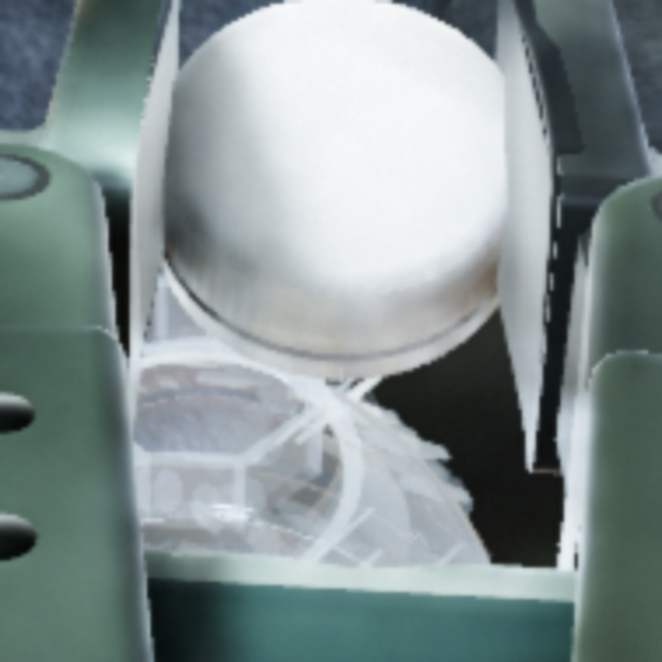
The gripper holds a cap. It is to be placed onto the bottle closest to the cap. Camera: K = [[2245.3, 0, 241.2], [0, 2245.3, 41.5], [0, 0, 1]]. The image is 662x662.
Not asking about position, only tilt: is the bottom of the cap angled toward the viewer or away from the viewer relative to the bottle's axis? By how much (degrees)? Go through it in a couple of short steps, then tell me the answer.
If it were straight, the cap would be seen about 45° from end-on
It's seen about 35° from end-on
Its rear end leans 45 - 35 = 10° toward the viewer, so its bottom points away from the viewer
So: 10° away
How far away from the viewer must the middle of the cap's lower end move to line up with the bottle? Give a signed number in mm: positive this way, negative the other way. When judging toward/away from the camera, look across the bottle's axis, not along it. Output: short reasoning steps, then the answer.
Bottom at [336, 223], bottle at [198, 367]
Gap along the axis ≈ 22.1 mm
Pushed straight on, it lands at [324, 410]
Its miss has a component of 38.5 px toward the viewer
Scale that way ≈ 8.98 px/mm
Offset = 38.5 / 8.98 = 4.3 mm
So: 4.3
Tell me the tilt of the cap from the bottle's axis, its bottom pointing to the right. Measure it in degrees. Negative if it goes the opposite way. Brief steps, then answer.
Bottom at [336, 223]
10 mm back along its center line: [341, 146]
If it were straight, that would be at [343, 127]
The difference has a component of 1.3 px to the left
At about 13.42 px/mm, that's 1.3 / 13.42 = 0.1 mm
Its rear end leans asin(0.1 / 10) = 1° that way, so its bottom points to the right
So: 1
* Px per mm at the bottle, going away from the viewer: 8.8
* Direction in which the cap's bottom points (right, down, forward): [0.00, 0.63, 0.77]
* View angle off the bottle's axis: 42°
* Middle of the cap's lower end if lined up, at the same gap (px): [200, 179]
